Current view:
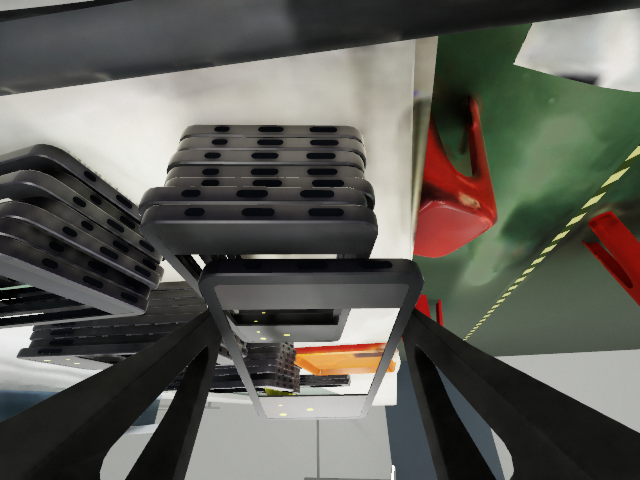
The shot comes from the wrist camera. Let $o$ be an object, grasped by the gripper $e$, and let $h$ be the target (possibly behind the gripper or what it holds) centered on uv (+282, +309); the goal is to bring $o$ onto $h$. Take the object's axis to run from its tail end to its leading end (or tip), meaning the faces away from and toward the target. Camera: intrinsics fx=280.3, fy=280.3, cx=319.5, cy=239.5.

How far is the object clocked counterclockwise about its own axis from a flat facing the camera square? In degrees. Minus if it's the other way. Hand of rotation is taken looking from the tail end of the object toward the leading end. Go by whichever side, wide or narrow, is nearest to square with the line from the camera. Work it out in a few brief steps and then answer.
Across its leading end, its midline runs from (243, 359) to (382, 357)
Square to the camera, that would run from (243, 359) to (382, 358)
So it's rolled about 0°
Final answer: 0
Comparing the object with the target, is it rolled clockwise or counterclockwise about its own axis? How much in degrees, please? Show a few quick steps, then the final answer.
Across its leading end, its midline runs from (243, 359) to (382, 357)
Matched to the target, that would run from (243, 359) to (382, 358)
So it's rolled about 0°
Final answer: 0°
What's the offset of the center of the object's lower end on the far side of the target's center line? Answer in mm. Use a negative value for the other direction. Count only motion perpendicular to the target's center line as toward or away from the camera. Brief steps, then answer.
Leading end at (313, 358), target at (282, 309)
Gap along the axis ≈ 23.2 mm
Pushed straight on, it lands at (312, 315)
Its miss has a component of 6.0 px away from the camera
Scale that way ≈ 0.55 px/mm
Offset = 6.0 / 0.55 = 10.9 mm
Final answer: 10.9
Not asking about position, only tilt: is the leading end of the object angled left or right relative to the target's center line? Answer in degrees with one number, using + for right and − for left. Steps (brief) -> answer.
Leading end at (313, 358)
10 mm back along its center line: (313, 378)
If it were straight, that would be at (313, 379)
The difference has a component of 0.3 px left
At about 1.95 px/mm, that's 0.3 / 1.95 = 0.2 mm
Its tail end leans asin(0.2 / 10) = 1° that way, so its leading end points right
Final answer: 1
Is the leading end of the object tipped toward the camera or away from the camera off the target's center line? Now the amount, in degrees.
away, 14°
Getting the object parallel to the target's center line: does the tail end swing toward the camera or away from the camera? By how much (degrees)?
away, 14°
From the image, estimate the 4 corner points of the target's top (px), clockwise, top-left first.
(125, 221), (385, 221), (340, 342), (243, 343)
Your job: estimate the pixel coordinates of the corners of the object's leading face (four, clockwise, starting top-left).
(200, 255), (421, 254), (363, 405), (262, 407)
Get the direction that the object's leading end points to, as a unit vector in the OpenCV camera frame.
[-0.02, -0.69, 0.72]
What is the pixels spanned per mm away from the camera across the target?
0.6
